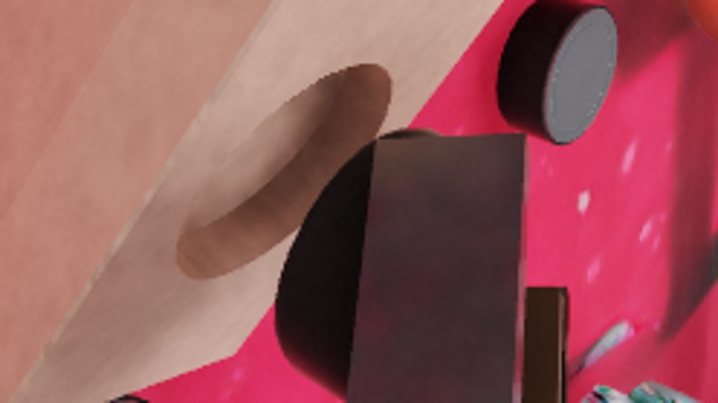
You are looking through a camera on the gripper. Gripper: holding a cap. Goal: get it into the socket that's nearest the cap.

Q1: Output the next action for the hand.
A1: Swing the cap's back end 13.8 degrees to the left and 11.6 degrees away from the viewer, pivoting on its leading end. Then slide it straight in.
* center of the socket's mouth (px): (288, 176)
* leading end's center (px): (360, 248)
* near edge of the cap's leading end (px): (308, 206)
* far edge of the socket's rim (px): (320, 208)
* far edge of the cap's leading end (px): (403, 283)
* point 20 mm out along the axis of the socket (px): (394, 283)
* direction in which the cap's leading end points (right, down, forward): [-0.79, -0.45, 0.42]
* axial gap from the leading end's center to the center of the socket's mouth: 14 mm
